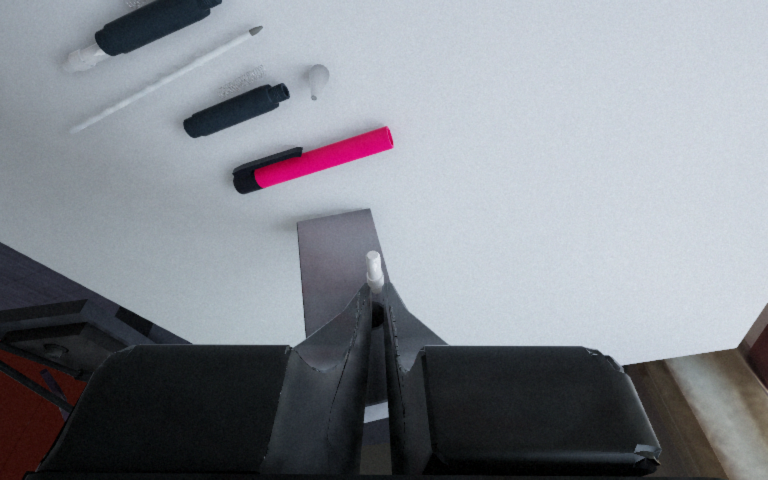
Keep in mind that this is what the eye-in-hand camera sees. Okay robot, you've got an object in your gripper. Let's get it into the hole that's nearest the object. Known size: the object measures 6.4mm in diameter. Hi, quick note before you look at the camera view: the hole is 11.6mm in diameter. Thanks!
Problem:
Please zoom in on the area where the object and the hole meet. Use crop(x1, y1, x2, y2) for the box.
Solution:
crop(320, 220, 440, 340)
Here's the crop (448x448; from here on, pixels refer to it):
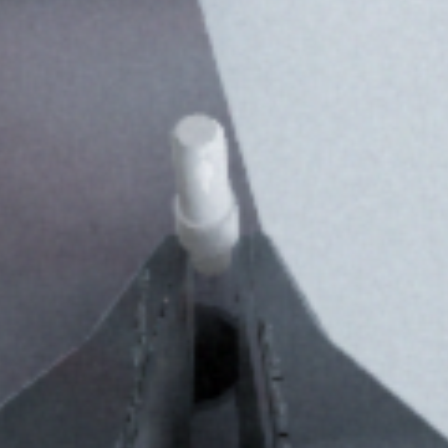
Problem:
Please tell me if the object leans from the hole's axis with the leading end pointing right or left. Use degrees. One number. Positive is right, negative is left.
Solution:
-0.2
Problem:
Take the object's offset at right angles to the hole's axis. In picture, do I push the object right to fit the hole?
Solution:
No
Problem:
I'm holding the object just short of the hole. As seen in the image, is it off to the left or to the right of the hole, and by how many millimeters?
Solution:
To the right, 3.3 mm
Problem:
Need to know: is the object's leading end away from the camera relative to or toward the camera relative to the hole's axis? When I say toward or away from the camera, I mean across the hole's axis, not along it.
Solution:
Away
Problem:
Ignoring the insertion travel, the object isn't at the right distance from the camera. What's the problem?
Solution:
It's too far from the camera.
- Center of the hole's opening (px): [194, 356]
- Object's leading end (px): [211, 257]
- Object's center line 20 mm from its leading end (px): [198, 143]
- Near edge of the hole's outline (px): [200, 402]
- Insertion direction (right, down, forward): [0.05, 0.66, 0.75]
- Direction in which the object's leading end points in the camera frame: [0.05, 0.65, 0.76]
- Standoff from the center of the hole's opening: 15.7 mm
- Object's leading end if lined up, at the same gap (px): [183, 282]
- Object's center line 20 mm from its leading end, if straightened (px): [197, 142]
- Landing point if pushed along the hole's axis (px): [220, 333]
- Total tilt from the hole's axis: 0.4°
